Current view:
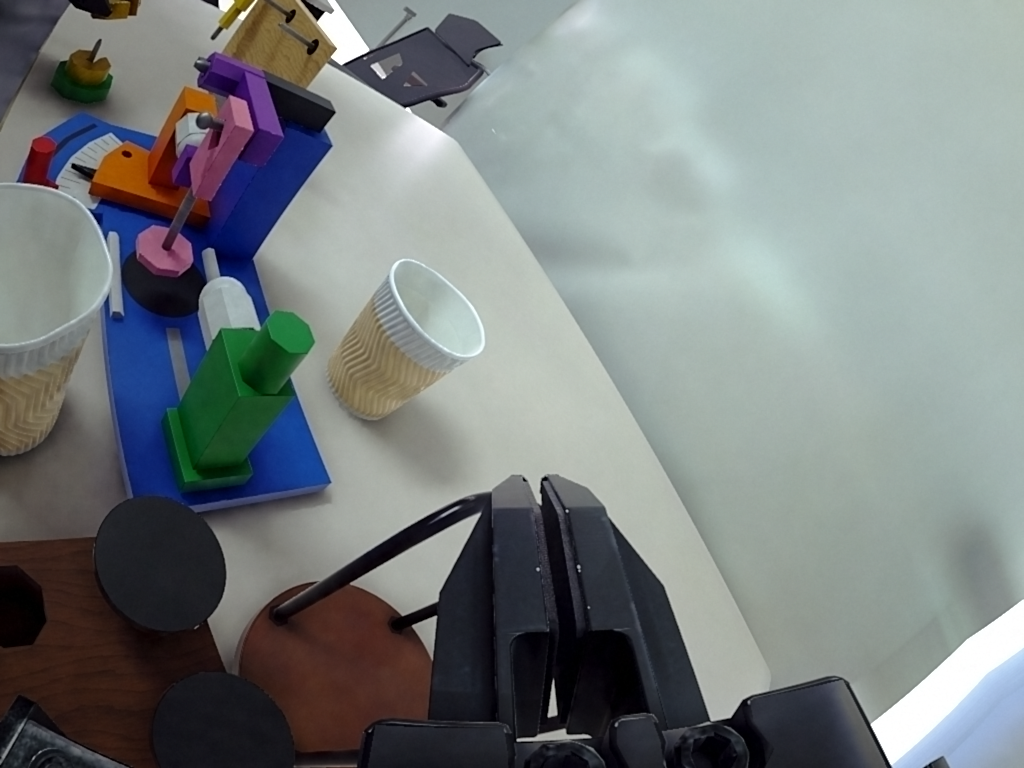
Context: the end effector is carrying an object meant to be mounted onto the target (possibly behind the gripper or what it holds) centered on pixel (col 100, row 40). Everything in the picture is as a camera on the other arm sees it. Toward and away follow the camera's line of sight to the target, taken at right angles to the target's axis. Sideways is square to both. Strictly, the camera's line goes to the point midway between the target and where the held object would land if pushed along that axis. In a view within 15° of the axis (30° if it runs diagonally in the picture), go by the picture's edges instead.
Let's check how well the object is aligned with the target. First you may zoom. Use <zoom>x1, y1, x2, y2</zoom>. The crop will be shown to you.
<zoom>40, 0, 140, 100</zoom>
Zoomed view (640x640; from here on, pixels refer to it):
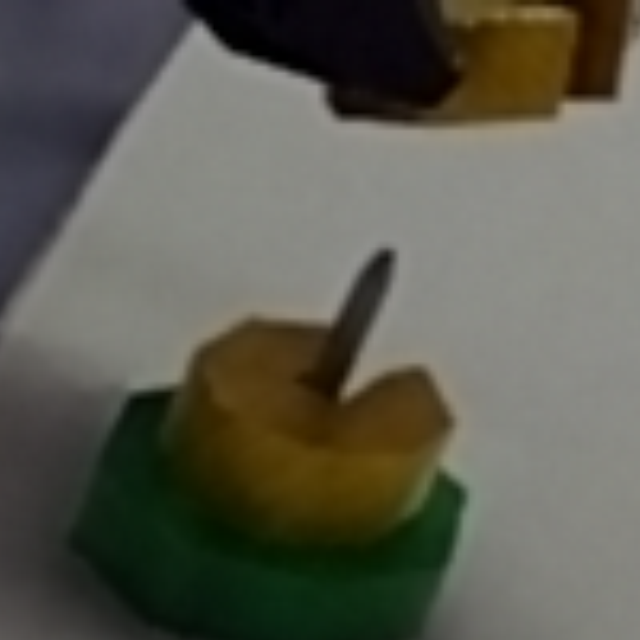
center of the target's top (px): (384,257)
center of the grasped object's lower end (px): (469,100)
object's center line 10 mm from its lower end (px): (483,20)
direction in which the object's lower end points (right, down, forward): [-0.42, 0.65, 0.63]
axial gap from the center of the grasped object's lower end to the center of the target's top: 23.5 mm
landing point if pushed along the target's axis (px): (386,270)
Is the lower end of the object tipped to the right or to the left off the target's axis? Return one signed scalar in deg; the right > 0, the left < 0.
19
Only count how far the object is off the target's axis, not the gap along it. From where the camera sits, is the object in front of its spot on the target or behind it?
in front
